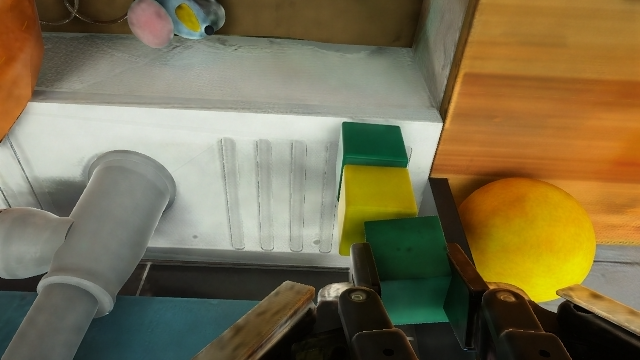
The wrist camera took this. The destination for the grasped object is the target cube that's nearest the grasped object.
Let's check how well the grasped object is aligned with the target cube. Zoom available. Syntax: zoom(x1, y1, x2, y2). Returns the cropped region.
zoom(250, 140, 470, 360)
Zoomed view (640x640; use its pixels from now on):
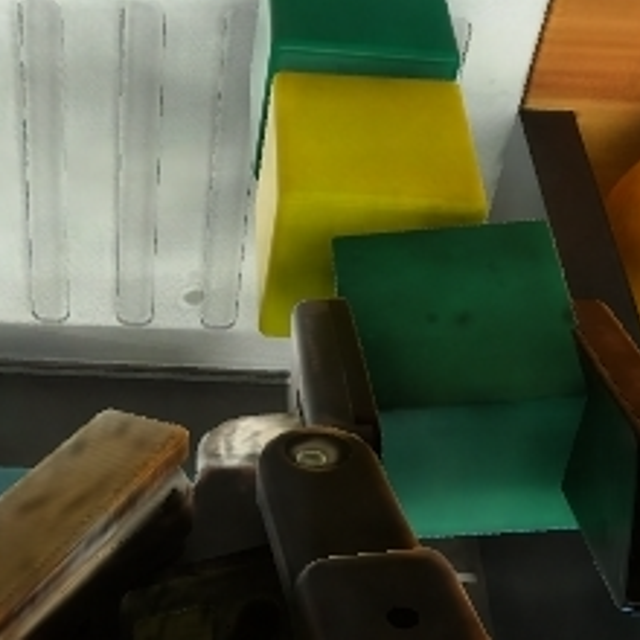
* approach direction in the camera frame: [0.01, -0.65, 0.76]
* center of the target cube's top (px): (368, 280)
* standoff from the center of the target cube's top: 1.7 mm
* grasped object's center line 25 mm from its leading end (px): (465, 445)
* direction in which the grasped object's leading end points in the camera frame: [0.01, -0.65, 0.76]
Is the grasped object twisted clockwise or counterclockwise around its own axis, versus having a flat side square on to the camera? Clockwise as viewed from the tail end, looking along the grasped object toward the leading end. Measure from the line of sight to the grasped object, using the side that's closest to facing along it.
clockwise
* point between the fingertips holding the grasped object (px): (447, 357)
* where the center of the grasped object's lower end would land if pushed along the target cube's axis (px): (437, 287)
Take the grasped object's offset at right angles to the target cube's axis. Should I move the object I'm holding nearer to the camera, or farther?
I should move it nearer.
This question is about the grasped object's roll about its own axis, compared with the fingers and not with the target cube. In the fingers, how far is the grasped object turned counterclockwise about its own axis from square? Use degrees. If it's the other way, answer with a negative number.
6.7
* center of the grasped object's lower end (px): (439, 297)
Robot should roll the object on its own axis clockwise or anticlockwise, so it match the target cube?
clockwise
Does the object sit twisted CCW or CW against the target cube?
It sits twisted 11.3° CCW.
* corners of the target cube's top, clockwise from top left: (278, 201), (490, 213), (448, 350), (258, 341)
